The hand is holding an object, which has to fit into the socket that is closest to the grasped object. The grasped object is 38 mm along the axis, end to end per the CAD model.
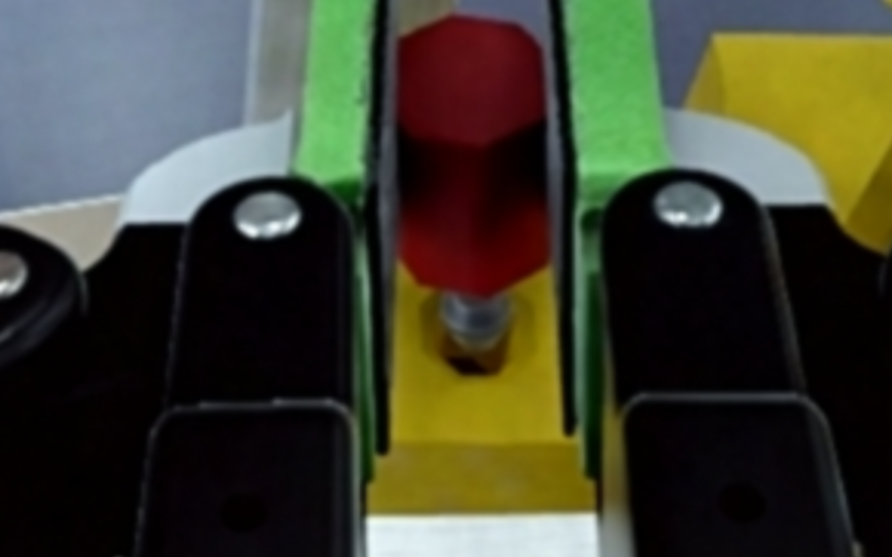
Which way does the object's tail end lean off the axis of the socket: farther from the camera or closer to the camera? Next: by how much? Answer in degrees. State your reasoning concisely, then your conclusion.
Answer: Leading end at [477, 338]
30 mm back along its center line: [469, 136]
If it were straight, that would be at [519, 198]
The difference has a component of 48.3 px farther from the camera
At about 9.76 px/mm, that's 48.3 / 9.76 = 4.9 mm
Its tail end leans asin(4.9 / 30) = 9° that way, so its leading end points closer to the camera
Final answer: 9° farther

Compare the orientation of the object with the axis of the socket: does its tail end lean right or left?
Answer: Left

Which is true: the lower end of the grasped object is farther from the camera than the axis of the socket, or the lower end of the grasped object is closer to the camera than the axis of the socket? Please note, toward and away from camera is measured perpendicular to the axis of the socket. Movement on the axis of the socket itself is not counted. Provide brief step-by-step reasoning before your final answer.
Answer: Leading end at [477, 338], socket at [478, 327]
Gap along the axis ≈ 2.0 mm
Pushed straight in, it lands at [474, 346]
Its miss has a component of 19.2 px closer to the camera
Scale that way ≈ 9.17 px/mm
Offset = 19.2 / 9.17 = 2.1 mm
Final answer: Closer

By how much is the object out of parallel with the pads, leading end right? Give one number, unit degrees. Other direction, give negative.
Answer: 1

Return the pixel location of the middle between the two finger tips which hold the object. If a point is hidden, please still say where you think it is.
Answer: [465, 32]

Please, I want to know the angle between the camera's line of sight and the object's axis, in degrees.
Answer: 36
